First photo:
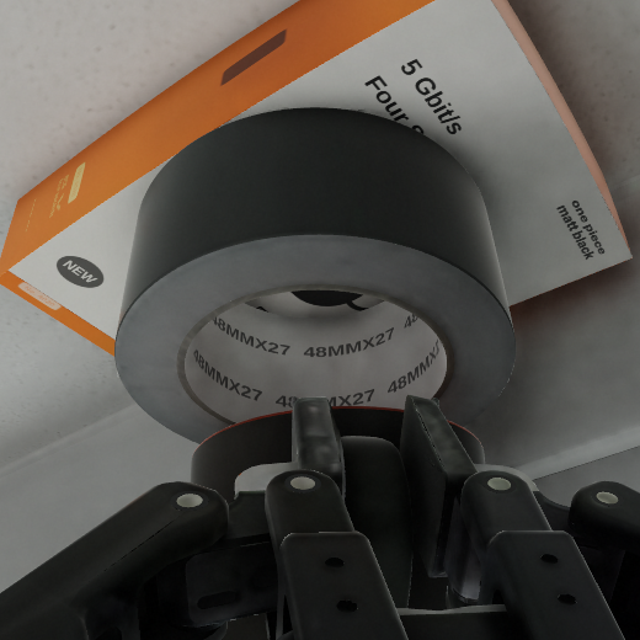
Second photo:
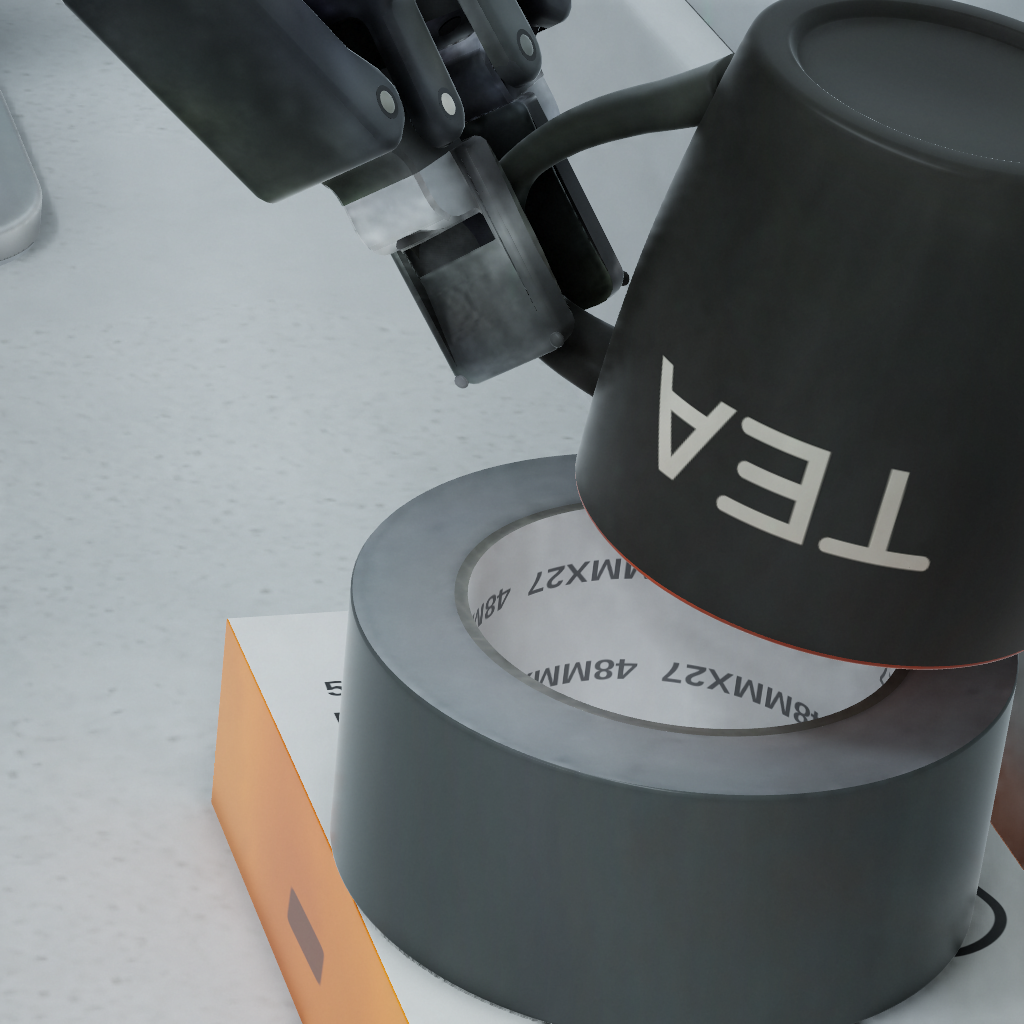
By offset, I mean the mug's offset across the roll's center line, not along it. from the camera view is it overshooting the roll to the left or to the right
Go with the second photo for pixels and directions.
to the right

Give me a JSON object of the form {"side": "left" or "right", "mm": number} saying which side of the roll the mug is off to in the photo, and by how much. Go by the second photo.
{"side": "right", "mm": 21.2}

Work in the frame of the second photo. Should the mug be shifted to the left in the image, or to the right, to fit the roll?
It should be shifted to the left.

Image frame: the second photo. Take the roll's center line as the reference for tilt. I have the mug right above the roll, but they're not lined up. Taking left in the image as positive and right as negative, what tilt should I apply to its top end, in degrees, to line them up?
7.1°

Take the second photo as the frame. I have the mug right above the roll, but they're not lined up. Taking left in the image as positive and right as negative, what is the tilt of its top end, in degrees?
-7.1°

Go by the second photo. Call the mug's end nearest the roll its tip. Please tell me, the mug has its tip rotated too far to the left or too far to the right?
Too far to the left.
